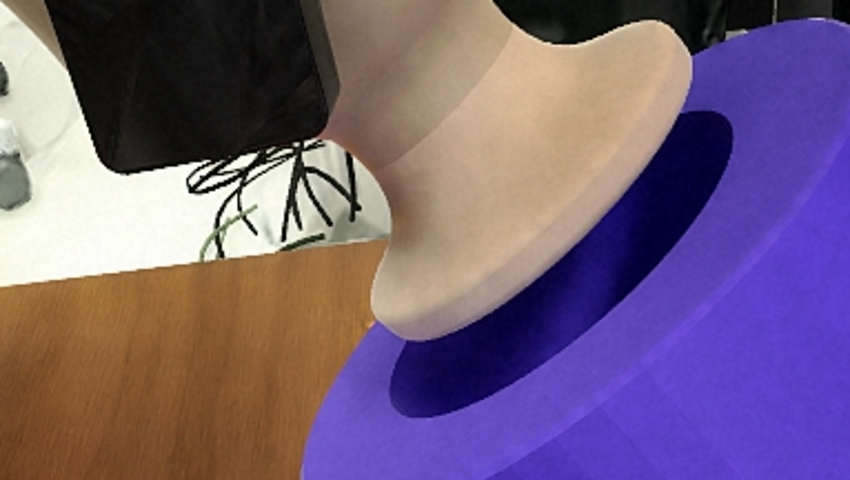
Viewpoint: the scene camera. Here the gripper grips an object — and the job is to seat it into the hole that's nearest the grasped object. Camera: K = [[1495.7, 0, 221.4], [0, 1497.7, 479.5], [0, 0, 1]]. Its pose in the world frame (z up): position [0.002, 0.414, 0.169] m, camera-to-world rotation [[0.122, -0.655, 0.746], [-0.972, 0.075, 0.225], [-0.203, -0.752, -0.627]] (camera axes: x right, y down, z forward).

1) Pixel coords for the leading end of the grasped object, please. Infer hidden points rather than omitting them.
(538,198)
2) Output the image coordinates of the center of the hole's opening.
(549,262)
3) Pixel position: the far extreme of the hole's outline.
(512,217)
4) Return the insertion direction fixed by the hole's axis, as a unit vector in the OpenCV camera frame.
[0.69, 0.67, 0.27]
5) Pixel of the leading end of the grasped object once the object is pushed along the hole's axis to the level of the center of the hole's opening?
(563,227)
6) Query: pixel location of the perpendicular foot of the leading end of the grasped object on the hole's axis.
(523,233)
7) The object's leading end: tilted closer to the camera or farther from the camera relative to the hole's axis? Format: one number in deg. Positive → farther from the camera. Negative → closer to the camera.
1
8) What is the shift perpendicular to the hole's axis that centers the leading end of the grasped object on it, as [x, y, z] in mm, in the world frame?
[-6.6, 1.7, 0.1]
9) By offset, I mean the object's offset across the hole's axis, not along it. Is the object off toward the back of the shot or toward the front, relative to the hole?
Toward the back
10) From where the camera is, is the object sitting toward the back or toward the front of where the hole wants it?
back
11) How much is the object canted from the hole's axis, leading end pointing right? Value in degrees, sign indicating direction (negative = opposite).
3
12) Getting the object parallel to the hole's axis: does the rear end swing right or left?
right
